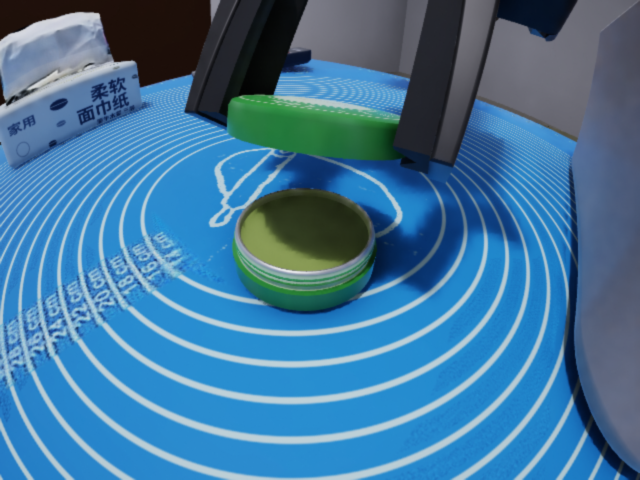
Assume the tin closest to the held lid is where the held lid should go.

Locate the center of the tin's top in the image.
(305, 222)
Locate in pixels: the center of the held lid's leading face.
(317, 135)
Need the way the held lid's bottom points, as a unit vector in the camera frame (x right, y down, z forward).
[-0.13, 0.87, 0.48]
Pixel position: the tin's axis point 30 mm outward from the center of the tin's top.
(308, 123)
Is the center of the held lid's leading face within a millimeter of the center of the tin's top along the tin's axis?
No
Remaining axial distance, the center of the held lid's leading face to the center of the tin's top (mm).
25.3 mm
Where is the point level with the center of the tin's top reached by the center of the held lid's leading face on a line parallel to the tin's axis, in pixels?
(313, 215)
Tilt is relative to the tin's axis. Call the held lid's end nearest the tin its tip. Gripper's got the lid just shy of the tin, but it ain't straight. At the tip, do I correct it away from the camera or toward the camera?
Away
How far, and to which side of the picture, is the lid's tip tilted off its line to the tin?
5° to the left
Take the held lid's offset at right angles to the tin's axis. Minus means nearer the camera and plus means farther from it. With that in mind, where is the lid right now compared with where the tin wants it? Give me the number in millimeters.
+3.9 mm
